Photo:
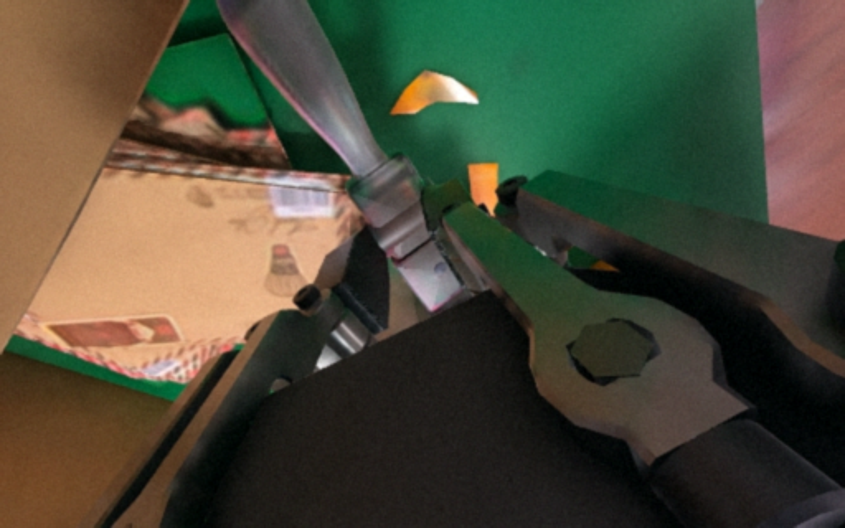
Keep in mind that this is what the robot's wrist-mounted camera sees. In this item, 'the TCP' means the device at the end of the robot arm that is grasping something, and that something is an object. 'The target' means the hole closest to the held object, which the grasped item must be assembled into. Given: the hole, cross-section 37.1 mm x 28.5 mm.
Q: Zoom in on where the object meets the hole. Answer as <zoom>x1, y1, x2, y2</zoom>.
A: <zoom>230, 70, 580, 420</zoom>
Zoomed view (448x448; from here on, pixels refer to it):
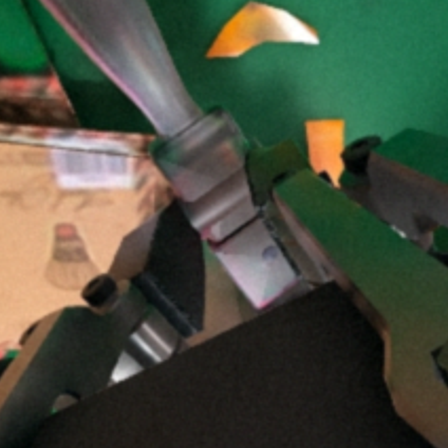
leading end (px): (281, 273)
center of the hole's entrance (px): (286, 269)
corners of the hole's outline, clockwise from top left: (241, 269), (317, 228), (341, 269), (251, 316)
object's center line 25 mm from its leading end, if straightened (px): (250, 228)
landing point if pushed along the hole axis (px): (283, 276)
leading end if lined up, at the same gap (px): (284, 267)
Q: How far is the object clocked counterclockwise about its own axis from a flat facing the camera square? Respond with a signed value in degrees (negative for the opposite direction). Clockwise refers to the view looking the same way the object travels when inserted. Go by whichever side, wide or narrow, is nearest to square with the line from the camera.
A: +3
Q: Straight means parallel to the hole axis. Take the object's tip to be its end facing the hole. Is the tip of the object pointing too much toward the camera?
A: Yes
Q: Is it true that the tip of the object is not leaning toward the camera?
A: No
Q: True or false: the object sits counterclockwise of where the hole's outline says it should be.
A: True.
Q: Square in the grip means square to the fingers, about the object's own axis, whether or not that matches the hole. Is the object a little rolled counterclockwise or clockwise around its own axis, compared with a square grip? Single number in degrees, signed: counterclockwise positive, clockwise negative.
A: +14
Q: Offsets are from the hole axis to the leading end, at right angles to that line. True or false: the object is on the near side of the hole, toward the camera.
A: True
